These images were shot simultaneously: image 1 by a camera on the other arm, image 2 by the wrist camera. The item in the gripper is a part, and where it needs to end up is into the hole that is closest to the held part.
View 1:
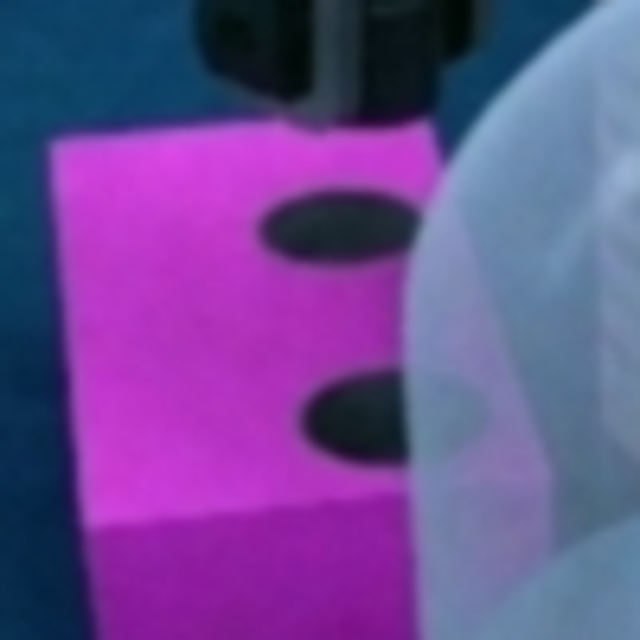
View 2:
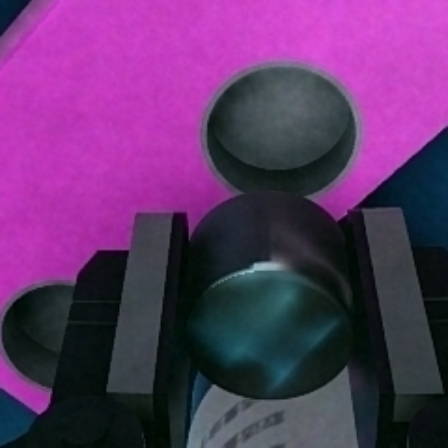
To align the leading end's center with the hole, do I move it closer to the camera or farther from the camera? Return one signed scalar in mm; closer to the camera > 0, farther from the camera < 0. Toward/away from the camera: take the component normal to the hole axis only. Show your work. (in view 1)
View 1: leading end at (360, 93), hole at (341, 226)
View 2: leading end at (267, 256), hole at (280, 135)
Let g be the gap along the axis, d the offset away from view 1's camera, and s the offset to the right in view 1
s ≈ 3.9 mm
In view 1 it looks 18.2 mm out along the axis: 0.89 g + 0.46 d = 18.2
In view 2 it looks -2.8 mm across the axis (right is positive): 0.79 d + 0.61 s = -2.8
Solving: g = 23.8 mm, d = -6.6 mm
=> -6.6

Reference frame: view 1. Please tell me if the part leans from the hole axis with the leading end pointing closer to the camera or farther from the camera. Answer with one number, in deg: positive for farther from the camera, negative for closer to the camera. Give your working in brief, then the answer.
If it were straight, the part would be seen about 65° from end-on
It's seen about 63° from end-on
Its back end leans 65 - 63 = 2° closer to the camera, so its leading end points farther from the camera
=> 2

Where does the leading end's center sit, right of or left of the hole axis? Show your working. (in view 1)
Leading end at (360, 93), hole at (341, 226)
Gap along the axis ≈ 24.0 mm
Pushed straight in, it lands at (370, 245)
Its miss has a component of 27.4 px right
Scale that way ≈ 6.97 px/mm
Offset = 27.4 / 6.97 = 3.9 mm
=> right

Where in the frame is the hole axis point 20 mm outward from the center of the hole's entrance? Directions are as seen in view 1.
(332, 100)

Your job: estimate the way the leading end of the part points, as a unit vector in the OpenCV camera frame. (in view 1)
[-0.09, 0.81, 0.58]

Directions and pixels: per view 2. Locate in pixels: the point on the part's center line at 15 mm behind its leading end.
(269, 324)

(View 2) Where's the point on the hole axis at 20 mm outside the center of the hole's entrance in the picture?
(284, 197)

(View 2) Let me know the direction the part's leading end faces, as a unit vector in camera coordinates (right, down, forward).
[0.09, -0.55, 0.83]

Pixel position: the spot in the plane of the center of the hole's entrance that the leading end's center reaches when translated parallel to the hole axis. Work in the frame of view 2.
(264, 177)

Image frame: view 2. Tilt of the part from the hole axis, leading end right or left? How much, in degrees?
0°

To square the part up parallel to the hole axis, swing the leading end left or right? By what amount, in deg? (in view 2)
0°
